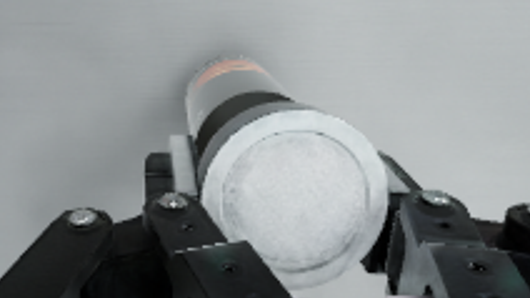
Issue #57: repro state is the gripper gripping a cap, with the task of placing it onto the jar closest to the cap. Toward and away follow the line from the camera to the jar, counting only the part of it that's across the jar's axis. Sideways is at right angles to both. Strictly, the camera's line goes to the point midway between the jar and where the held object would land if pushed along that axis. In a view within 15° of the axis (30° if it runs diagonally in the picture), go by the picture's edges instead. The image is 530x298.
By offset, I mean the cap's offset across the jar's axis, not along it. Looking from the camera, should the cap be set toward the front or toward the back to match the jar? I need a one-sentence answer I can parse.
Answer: It should be set toward the back.
